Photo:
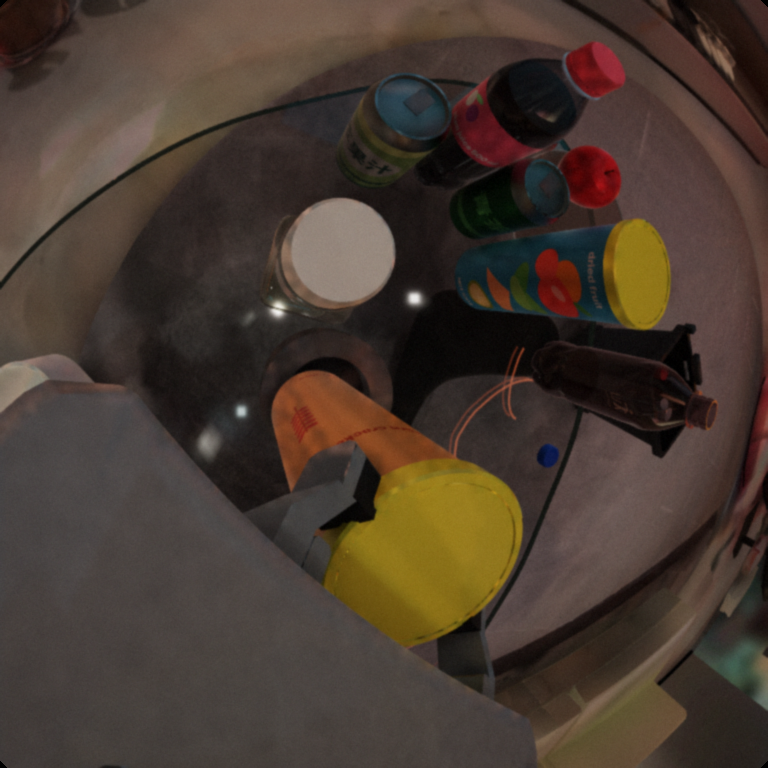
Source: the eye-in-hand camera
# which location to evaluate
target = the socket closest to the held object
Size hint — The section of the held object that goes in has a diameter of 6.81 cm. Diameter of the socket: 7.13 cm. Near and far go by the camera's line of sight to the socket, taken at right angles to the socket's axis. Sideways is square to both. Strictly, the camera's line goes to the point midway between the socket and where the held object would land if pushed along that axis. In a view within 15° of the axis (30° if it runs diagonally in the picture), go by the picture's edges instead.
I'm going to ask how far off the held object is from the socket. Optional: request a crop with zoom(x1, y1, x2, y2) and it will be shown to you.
zoom(190, 320, 600, 730)
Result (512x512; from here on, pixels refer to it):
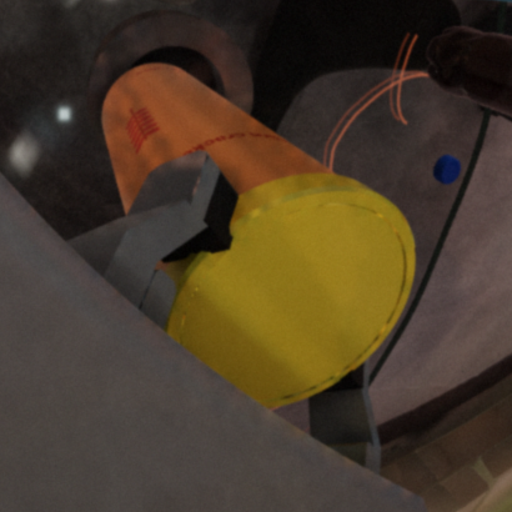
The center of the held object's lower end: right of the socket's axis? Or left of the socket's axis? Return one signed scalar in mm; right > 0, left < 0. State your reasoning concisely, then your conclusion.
Leading end at [154, 115], socket at [172, 99]
Gap along the axis ≈ 12.9 mm
Pushed straight in, it lands at [152, 109]
Its miss has a component of 22.8 px left
Scale that way ≈ 1.52 px/mm
Offset = 22.8 / 1.52 = 15.0 mm
So: -15.0
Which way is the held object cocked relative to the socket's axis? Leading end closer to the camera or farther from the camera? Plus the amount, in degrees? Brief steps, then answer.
If it were straight, the held object would be seen about 18° from end-on
It's seen about 18° from end-on
Its back end leans 18 - 18 = 0°
So: 0 degrees
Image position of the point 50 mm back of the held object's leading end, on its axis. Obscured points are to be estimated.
[171, 139]
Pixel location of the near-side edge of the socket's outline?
[148, 52]
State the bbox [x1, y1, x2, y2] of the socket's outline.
[118, 46, 225, 150]
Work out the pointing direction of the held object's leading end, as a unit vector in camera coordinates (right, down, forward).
[-0.35, -0.18, 0.92]
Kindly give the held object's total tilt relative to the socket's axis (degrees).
3 degrees
